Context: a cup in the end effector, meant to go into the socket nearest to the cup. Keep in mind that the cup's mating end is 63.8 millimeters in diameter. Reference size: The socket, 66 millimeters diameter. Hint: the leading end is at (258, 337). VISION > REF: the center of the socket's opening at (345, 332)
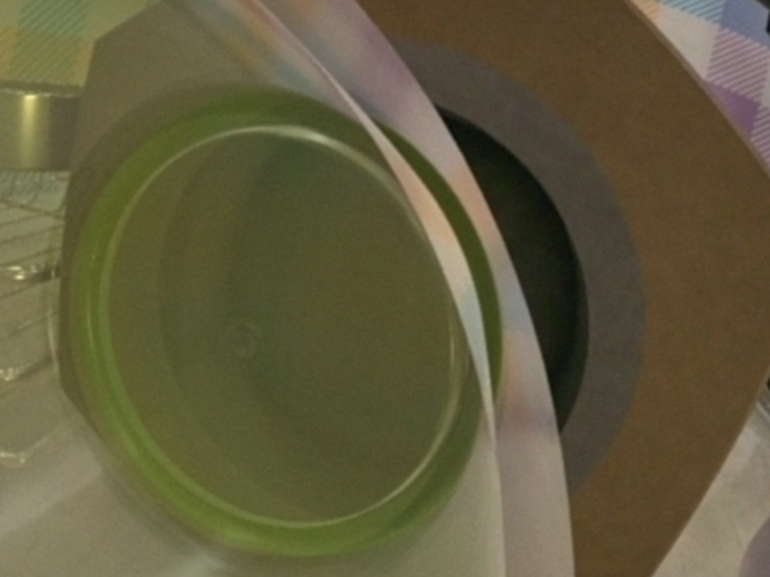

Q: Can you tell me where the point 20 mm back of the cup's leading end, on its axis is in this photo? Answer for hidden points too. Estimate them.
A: (155, 387)
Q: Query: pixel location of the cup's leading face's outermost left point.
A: (93, 325)
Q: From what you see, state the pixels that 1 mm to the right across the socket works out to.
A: 6.7
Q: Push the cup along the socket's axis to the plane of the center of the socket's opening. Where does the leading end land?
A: (300, 312)
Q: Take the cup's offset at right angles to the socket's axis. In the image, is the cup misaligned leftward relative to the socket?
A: Yes
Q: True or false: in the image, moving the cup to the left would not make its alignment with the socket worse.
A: False
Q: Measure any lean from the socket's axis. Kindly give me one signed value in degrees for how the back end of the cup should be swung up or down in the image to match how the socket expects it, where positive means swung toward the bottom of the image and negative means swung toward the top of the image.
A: +4°
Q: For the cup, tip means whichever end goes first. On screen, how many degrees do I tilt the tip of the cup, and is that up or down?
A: 4°, up
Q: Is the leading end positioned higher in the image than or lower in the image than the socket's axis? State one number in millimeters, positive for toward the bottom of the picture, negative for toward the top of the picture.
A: -2.5
